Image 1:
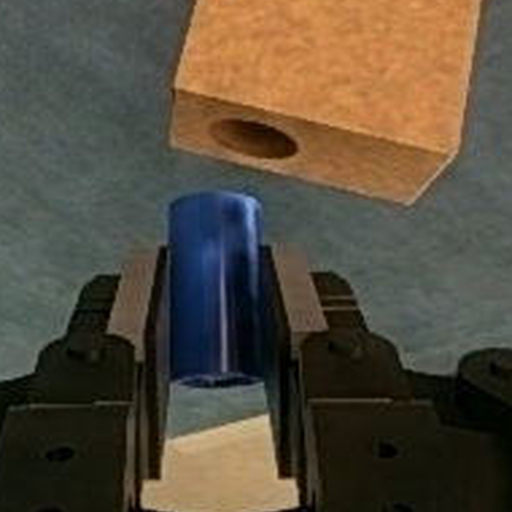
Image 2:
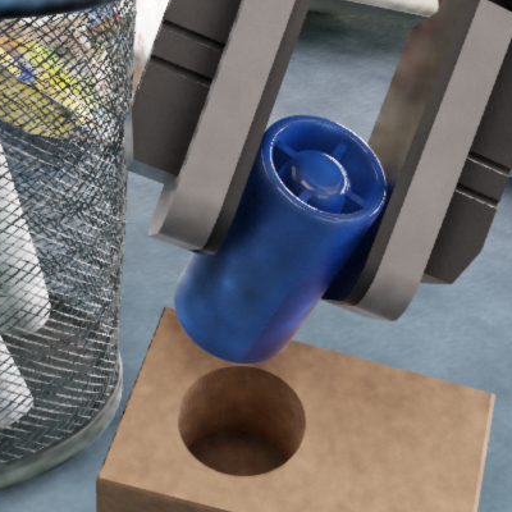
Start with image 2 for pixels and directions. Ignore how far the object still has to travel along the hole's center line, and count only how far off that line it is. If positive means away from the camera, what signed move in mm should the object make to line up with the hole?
-6 mm
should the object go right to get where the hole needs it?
yes
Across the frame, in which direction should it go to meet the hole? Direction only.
right
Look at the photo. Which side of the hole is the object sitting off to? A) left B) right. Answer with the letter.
A
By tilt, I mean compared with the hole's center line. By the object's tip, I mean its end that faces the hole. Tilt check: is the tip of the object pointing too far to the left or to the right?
left
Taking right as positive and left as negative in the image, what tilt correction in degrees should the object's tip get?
14.7°
